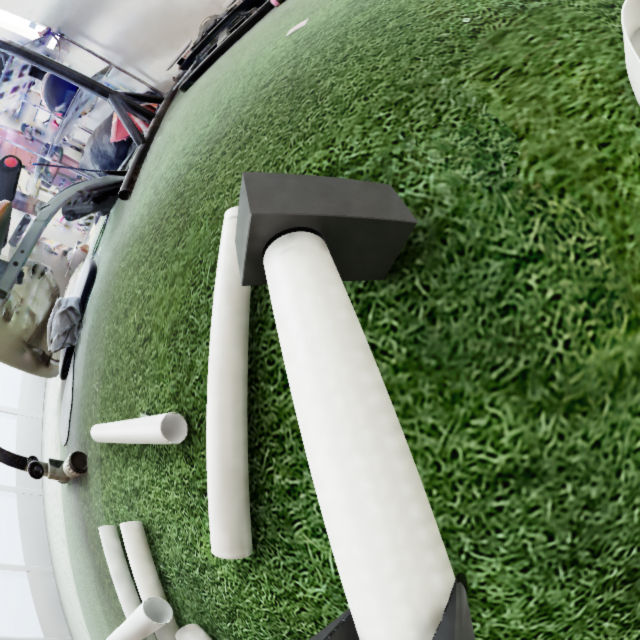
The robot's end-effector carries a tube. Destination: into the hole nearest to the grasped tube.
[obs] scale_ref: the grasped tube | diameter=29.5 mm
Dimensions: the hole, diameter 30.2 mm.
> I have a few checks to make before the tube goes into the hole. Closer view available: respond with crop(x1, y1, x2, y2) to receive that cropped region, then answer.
crop(110, 180, 460, 530)
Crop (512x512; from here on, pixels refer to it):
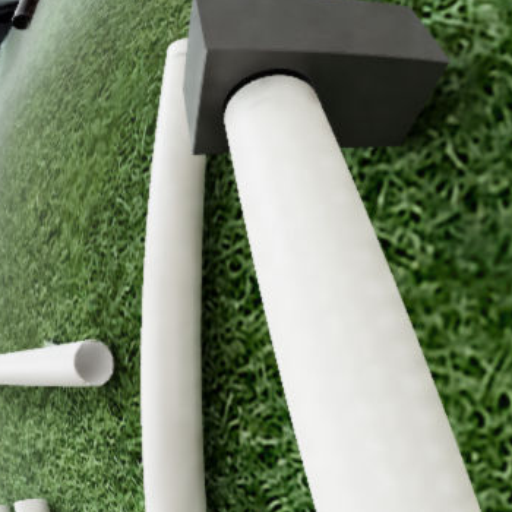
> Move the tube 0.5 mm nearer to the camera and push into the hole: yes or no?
No. That move goes the wrong way. Swing the tube's tail end 6° further from the camera, pivoting on its leading end. Shift the tube 0.5 mm further from the camera. Then slide it straight in.
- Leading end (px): (272, 113)
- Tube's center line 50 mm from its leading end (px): (314, 248)
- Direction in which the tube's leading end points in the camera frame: [-0.25, -0.77, 0.59]
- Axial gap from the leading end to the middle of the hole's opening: 4.1 mm
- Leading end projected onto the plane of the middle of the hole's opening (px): (269, 104)
